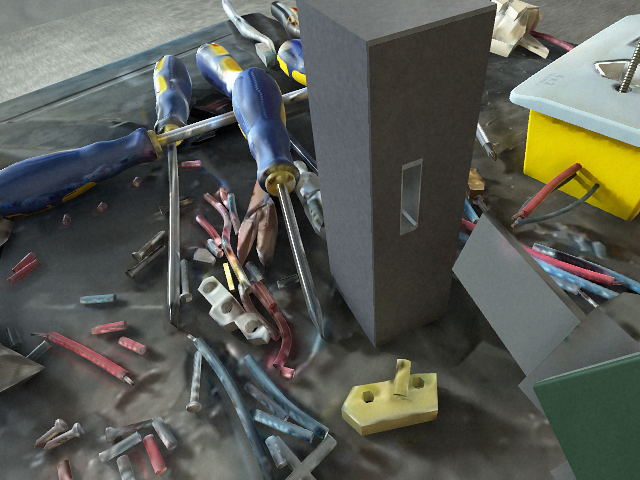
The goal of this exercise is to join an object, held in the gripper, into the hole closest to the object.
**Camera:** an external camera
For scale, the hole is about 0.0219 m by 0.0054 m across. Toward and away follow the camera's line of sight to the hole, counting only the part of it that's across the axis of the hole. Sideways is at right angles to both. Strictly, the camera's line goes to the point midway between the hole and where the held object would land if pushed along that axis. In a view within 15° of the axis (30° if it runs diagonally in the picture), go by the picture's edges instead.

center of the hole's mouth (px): [410, 199]
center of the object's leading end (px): [468, 240]
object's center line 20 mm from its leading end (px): [525, 306]
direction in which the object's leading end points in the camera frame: [-0.39, -0.69, 0.61]
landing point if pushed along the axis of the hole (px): [414, 188]
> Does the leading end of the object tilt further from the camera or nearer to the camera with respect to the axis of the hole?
nearer
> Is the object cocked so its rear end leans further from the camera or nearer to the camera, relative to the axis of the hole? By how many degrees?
further, 3°
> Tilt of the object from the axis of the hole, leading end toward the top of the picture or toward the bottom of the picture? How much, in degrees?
up, 5°
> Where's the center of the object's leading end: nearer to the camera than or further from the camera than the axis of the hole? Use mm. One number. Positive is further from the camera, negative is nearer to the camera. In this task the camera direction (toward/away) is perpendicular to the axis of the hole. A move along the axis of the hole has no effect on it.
-2.1
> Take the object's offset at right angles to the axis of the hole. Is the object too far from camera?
No
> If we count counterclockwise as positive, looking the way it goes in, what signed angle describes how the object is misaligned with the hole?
-14°
